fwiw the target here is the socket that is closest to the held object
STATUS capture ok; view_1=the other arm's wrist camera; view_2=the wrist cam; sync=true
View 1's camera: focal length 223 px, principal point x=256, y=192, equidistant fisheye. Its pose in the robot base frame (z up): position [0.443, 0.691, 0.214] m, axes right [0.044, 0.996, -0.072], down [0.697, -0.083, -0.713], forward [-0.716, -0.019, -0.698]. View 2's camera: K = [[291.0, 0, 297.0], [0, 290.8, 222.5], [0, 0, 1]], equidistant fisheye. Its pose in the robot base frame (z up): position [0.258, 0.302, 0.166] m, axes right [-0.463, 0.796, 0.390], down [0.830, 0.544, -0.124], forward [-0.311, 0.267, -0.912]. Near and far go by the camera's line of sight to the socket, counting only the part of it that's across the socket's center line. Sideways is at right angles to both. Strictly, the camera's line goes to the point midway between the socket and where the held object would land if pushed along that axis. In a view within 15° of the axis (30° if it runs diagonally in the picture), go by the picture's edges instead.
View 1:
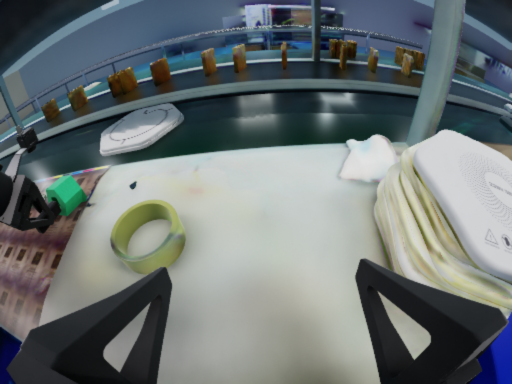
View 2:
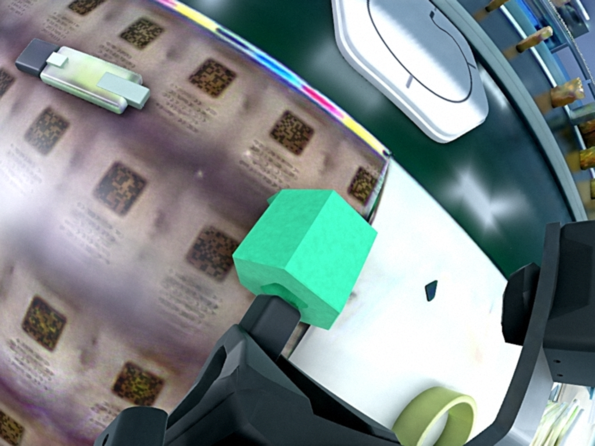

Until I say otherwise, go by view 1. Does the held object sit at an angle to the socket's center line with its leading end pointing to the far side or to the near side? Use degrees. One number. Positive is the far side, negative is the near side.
0

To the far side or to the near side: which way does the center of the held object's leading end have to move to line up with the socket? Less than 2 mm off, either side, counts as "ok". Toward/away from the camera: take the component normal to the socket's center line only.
ok

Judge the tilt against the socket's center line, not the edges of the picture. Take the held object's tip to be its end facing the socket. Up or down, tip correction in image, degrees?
Down 5°

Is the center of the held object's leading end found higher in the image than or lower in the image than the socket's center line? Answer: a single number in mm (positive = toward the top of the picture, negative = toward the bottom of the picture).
-4.2

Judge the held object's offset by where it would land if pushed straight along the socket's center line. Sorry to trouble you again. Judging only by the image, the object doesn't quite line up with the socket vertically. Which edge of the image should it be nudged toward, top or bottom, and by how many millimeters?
Top, 4.2 mm

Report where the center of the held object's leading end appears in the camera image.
x=57, y=205

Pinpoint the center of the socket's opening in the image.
x=56, y=202

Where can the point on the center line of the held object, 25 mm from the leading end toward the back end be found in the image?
x=48, y=215

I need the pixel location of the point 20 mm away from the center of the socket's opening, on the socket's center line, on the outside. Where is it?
x=48, y=209

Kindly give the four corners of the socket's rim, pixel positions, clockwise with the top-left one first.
x=50, y=197, x=55, y=197, x=61, y=208, x=56, y=208

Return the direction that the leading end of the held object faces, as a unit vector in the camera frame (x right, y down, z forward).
[0.06, -0.61, 0.79]

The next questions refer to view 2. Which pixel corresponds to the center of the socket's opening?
x=283, y=296

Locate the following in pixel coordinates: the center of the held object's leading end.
x=281, y=301

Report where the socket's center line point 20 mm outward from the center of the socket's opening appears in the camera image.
x=261, y=332

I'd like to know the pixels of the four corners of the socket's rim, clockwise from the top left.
x=257, y=286, x=278, y=281, x=311, y=307, x=287, y=309

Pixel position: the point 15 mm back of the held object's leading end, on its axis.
x=265, y=328

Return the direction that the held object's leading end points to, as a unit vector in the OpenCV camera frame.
[0.48, -0.75, 0.45]

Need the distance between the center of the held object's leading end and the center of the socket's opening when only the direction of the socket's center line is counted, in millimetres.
1.2

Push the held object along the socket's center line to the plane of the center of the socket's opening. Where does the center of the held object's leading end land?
x=282, y=299

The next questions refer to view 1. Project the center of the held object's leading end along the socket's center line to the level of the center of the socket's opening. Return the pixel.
x=57, y=204
